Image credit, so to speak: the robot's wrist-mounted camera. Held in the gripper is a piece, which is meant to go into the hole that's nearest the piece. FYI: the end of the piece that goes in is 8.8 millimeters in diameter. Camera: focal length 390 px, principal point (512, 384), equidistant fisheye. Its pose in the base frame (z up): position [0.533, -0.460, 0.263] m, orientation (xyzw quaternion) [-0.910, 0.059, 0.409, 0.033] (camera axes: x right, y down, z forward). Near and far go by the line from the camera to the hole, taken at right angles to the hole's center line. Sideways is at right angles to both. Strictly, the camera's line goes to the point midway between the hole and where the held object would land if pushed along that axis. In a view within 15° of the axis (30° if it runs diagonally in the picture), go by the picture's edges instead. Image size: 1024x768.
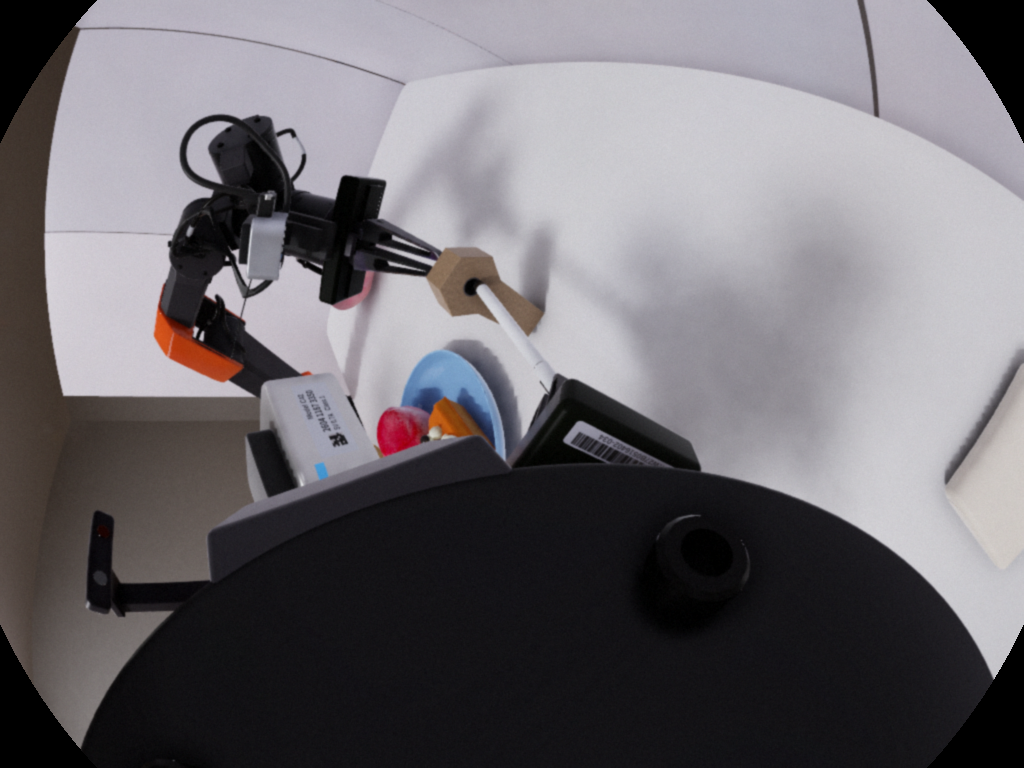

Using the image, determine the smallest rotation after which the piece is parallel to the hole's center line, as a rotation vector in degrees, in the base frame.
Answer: [2, 2, 10]
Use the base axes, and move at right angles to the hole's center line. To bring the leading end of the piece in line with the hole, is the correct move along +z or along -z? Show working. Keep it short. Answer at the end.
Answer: Move down in the image ≈ 4.3 mm, along [-0.61, -0.71, 0.35]
Move farther from the camera ≈ -0.8 mm, along [-0.23, -0.27, -0.94]
z: 4.3 × 0.35 + -0.8 × -0.94 = 2.3 mm
Answer: +z
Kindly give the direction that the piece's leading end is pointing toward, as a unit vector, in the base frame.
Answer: [-0.63, 0.77, -0.05]
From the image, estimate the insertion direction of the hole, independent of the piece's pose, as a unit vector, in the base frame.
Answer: [-0.76, 0.66, 0.00]
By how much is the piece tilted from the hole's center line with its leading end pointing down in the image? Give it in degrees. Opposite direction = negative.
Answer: -10
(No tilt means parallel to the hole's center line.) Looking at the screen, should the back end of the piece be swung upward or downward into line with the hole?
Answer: upward
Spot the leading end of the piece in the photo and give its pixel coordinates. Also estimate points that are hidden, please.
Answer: (477, 282)
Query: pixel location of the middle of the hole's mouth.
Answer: (472, 287)
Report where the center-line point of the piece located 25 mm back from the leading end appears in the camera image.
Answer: (491, 301)
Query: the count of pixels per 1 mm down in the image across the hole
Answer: 1.4
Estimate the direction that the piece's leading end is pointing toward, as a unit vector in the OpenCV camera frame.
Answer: [-0.45, -0.68, 0.58]
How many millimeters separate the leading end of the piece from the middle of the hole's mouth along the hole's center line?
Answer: 0.4 mm
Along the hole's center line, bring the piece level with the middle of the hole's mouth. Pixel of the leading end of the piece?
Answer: (476, 282)
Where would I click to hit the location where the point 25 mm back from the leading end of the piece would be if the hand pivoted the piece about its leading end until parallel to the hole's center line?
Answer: (495, 296)
